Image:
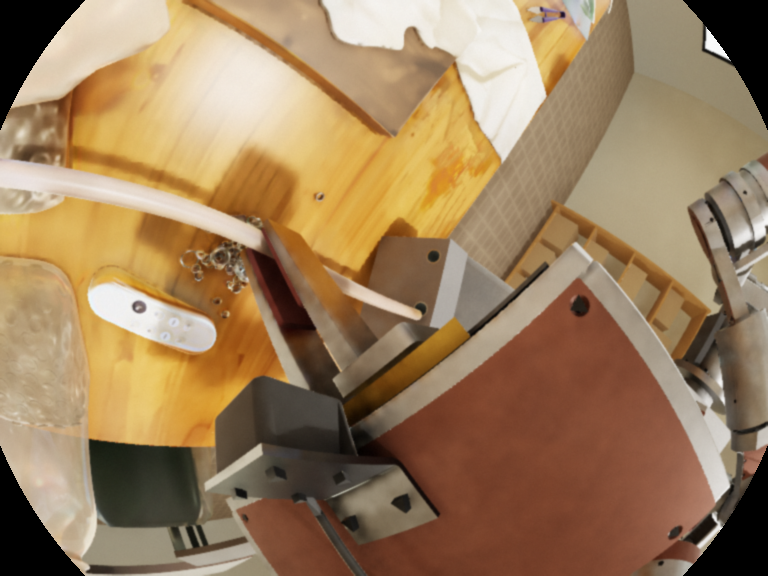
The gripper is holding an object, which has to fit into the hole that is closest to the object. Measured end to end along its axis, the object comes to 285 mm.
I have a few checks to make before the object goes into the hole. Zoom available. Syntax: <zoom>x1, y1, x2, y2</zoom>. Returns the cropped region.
<zoom>360, 290, 460, 390</zoom>
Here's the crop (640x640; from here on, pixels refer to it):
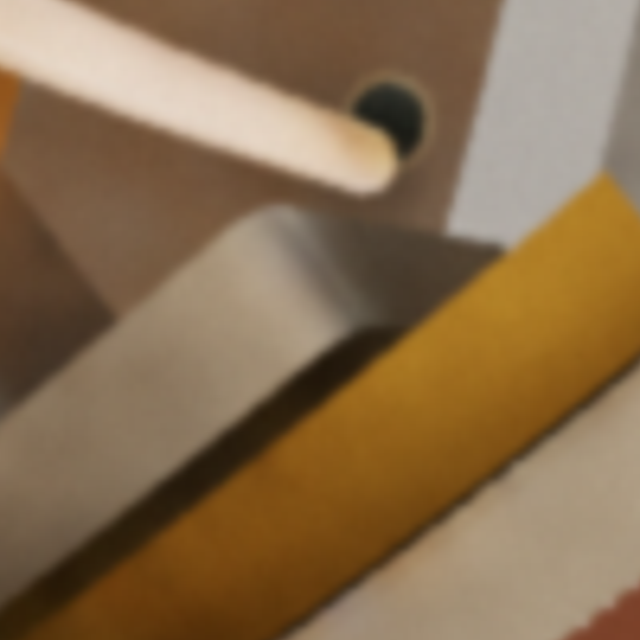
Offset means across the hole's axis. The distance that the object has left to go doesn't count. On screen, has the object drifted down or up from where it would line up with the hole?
Down
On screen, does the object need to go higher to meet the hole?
Yes
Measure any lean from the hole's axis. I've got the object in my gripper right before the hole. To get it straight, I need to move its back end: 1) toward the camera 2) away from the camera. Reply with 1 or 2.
2
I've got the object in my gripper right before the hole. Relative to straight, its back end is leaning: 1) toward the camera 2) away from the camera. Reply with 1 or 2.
1
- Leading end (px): [366, 160]
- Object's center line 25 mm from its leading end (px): [274, 128]
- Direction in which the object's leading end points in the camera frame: [0.53, 0.24, 0.81]
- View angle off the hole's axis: 32.4°
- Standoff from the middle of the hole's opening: 2.7 mm
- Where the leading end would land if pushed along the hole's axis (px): [376, 164]
